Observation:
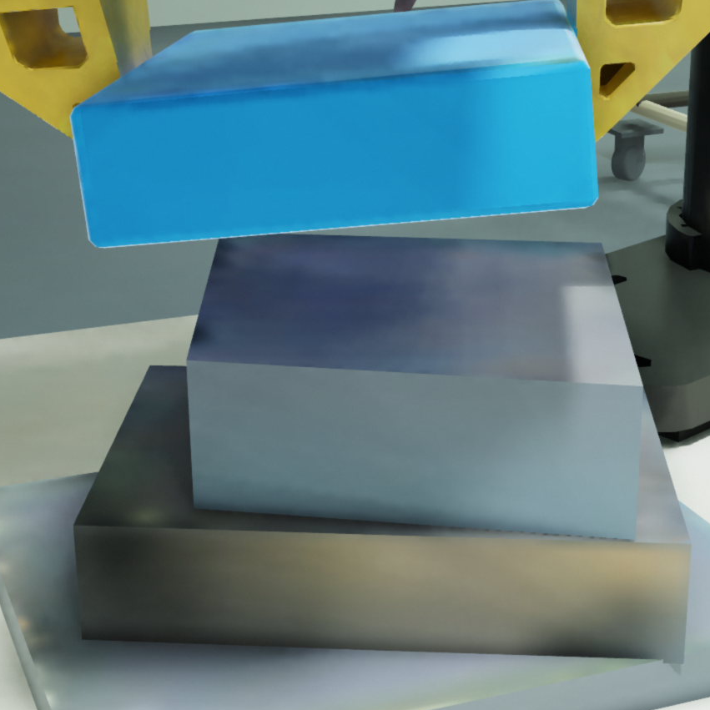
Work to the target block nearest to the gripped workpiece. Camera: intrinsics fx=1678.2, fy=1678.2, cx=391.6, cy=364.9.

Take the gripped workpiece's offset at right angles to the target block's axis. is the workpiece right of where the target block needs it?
no
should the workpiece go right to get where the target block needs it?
yes
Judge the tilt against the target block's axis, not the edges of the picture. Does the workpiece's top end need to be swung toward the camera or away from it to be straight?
The top end needs to be swung toward the camera.
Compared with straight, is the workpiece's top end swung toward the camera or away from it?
The top end is swung away from the camera.
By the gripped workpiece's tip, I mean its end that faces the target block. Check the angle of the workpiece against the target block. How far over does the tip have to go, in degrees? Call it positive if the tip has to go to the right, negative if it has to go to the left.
-5°
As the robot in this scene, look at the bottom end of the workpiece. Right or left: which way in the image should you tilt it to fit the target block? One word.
left
